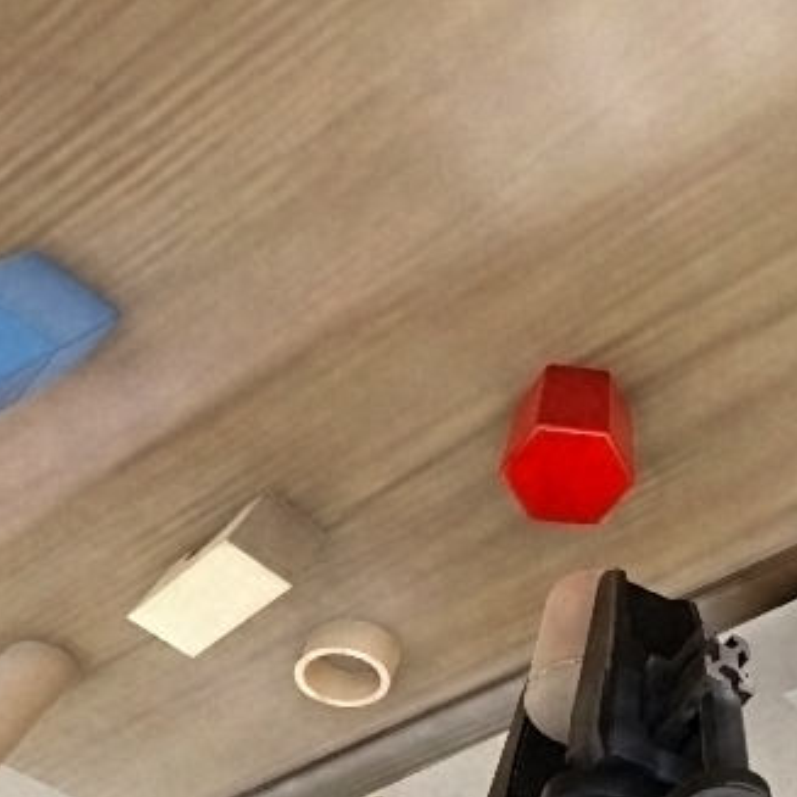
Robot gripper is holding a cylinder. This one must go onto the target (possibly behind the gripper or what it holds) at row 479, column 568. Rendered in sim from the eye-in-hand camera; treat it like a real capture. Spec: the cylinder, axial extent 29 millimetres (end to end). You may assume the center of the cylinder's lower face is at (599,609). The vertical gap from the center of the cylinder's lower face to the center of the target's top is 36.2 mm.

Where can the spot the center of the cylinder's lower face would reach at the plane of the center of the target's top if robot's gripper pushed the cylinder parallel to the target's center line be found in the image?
(601,517)

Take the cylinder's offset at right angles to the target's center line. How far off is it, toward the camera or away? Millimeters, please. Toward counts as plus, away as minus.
-15 mm

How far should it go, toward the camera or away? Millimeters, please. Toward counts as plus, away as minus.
+15 mm

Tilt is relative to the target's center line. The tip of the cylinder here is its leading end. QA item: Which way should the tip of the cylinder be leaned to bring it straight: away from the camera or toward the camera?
The tip should be leaned 4.0° toward the camera.
